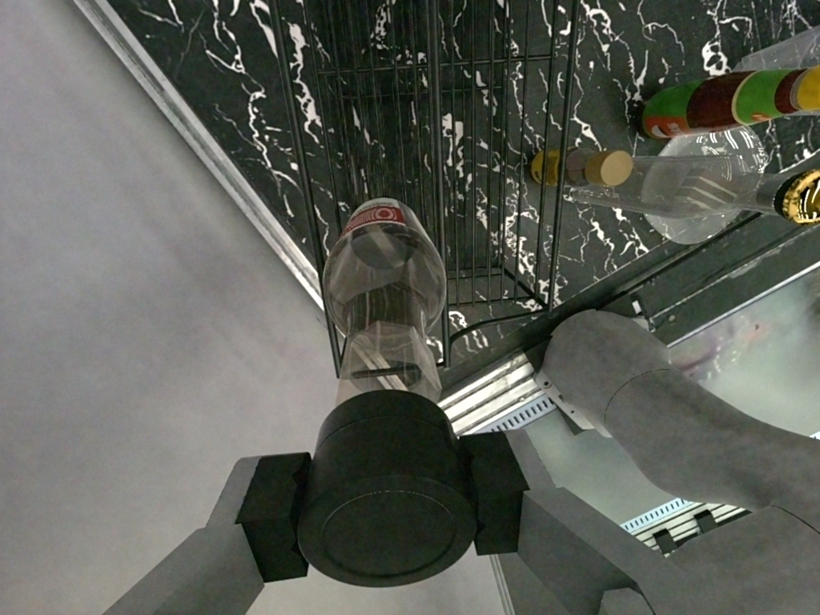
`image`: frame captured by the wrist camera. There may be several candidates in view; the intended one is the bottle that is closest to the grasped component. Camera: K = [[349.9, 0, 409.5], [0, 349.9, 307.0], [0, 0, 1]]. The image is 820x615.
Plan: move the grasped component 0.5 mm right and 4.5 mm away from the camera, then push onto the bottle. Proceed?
No. That move goes the wrong way. Tilt the grasped component's tail end 2° toward the camera, pivoting on its leading end. Shift the grasped component 0.5 mm right and 4.5 mm toward the camera. Then slide it straight on.
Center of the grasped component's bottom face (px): (386,442)
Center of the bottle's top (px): (388,399)
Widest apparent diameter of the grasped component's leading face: 136 px
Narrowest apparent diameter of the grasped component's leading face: 101 px
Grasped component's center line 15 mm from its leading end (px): (388,498)
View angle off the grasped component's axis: 46°
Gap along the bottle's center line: 10.8 mm
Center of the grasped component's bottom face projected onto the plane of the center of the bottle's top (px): (386,413)
